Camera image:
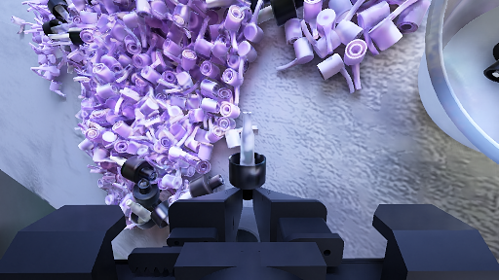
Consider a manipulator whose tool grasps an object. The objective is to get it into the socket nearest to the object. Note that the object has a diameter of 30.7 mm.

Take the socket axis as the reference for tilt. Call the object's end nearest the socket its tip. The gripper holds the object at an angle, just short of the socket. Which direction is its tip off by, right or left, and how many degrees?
Right, 6 degrees

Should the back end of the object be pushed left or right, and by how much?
Right, 6°

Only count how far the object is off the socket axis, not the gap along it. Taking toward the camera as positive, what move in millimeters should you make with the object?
16.5 mm

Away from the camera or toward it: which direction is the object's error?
Away from the camera.

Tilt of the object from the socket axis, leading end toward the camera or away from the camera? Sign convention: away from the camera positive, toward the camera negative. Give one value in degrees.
14

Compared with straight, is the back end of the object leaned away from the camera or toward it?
Toward the camera

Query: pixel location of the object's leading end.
(247, 195)

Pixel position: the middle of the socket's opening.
(238, 239)

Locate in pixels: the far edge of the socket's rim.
(239, 229)

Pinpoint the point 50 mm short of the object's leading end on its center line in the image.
(247, 140)

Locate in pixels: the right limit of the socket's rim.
(258, 242)

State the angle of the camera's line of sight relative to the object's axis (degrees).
56°

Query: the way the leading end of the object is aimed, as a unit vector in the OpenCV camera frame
[0.00, 0.96, 0.29]

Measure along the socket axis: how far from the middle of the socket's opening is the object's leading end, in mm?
30.0 mm

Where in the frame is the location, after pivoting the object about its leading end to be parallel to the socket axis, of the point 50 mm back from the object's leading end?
(253, 138)

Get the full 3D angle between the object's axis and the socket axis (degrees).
15°
